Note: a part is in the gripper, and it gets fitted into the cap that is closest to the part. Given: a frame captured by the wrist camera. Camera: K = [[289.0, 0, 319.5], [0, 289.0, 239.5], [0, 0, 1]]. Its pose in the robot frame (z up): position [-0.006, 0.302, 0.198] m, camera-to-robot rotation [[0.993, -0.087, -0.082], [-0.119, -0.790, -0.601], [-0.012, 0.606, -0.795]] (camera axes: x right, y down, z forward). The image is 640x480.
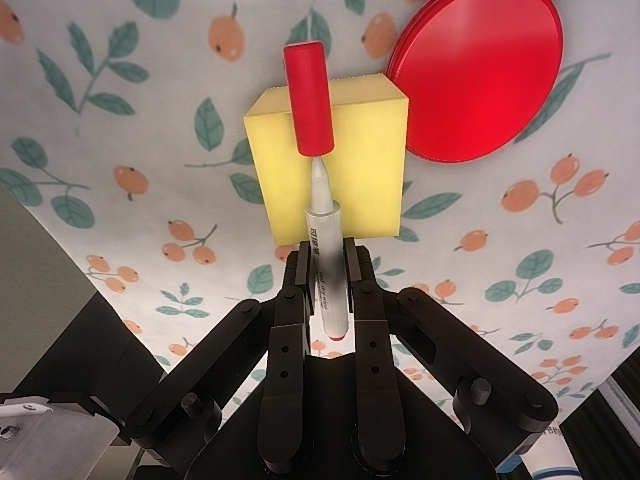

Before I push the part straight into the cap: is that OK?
Yes. It's lined up and straight, so slide it straight in.

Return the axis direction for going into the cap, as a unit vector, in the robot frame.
[0.00, 1.00, 0.01]

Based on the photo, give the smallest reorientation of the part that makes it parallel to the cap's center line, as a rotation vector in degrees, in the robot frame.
[1, 0, 1]

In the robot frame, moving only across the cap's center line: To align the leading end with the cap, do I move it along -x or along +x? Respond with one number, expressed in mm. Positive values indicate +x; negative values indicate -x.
0

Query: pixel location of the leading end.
[316, 155]

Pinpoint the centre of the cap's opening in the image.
[316, 150]

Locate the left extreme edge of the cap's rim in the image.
[301, 152]

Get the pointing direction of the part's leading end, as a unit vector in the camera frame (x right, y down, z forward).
[-0.10, -0.79, -0.60]

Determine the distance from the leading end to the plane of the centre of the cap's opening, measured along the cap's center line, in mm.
3

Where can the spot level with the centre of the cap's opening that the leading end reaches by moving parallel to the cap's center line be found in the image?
[316, 149]

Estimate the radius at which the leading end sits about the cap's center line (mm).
2
